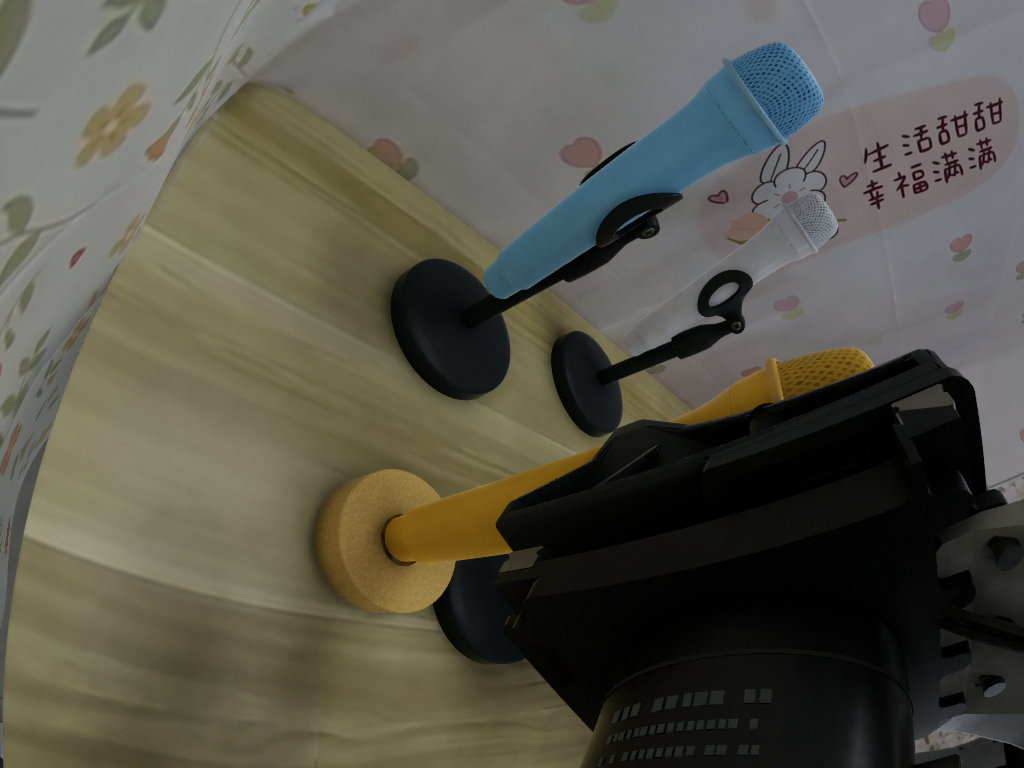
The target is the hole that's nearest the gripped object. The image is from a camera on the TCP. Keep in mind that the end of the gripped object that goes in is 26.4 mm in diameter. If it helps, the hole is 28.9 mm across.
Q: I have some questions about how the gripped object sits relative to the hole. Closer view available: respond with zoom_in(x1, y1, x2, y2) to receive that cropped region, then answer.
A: zoom_in(330, 390, 530, 590)
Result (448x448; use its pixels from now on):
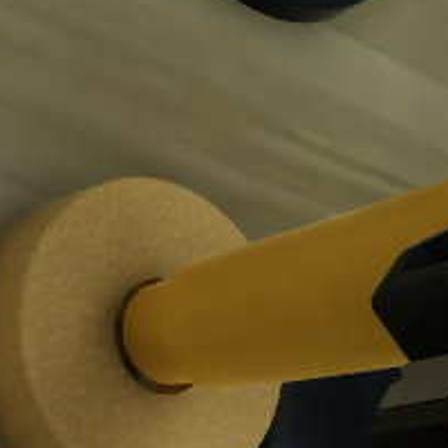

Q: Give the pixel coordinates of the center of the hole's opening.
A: (163, 336)

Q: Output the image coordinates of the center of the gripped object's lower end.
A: (162, 334)

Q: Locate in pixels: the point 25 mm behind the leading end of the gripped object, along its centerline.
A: (229, 320)

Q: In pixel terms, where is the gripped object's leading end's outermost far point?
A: (200, 327)

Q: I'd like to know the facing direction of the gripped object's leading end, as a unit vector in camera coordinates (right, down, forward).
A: [-0.75, 0.34, 0.57]

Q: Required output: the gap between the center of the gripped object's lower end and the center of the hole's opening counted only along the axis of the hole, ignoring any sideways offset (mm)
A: 1.9

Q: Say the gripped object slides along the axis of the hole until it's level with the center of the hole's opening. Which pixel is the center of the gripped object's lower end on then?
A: (158, 335)

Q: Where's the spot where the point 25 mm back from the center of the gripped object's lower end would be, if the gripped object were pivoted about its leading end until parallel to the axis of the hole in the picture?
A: (229, 322)

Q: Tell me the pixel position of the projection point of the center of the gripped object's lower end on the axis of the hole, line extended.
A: (168, 335)

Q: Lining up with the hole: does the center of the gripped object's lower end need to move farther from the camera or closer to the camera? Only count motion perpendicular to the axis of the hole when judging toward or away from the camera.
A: Farther

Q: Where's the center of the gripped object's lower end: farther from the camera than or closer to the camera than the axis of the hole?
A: Closer
